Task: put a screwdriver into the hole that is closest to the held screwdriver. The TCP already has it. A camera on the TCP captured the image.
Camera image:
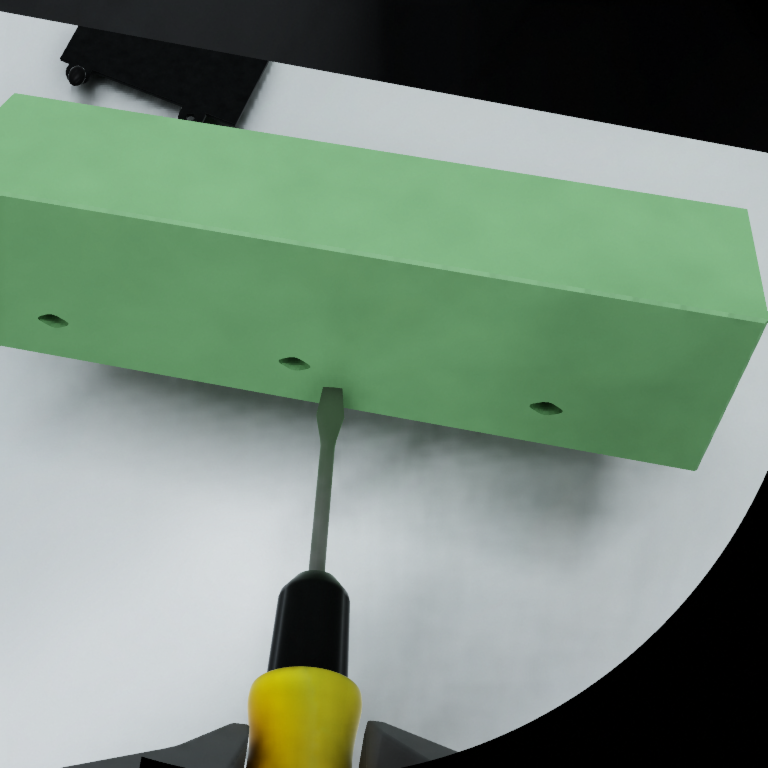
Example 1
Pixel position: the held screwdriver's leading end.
(332, 388)
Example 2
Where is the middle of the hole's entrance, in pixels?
(294, 363)
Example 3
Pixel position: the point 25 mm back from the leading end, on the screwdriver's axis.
(324, 484)
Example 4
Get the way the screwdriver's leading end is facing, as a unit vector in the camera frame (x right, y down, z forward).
[0.02, -0.71, 0.71]
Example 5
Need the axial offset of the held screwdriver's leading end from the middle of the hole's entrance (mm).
1.9
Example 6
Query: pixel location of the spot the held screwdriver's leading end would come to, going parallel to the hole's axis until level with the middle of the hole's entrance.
(334, 381)
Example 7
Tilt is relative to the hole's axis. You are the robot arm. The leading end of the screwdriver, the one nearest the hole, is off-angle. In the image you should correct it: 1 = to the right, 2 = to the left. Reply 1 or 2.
1
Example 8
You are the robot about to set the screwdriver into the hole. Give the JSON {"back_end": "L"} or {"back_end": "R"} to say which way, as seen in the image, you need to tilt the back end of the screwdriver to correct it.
{"back_end": "L"}
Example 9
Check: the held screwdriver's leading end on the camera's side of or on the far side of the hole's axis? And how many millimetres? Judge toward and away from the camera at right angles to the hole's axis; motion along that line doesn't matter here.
1.1 mm to the far side
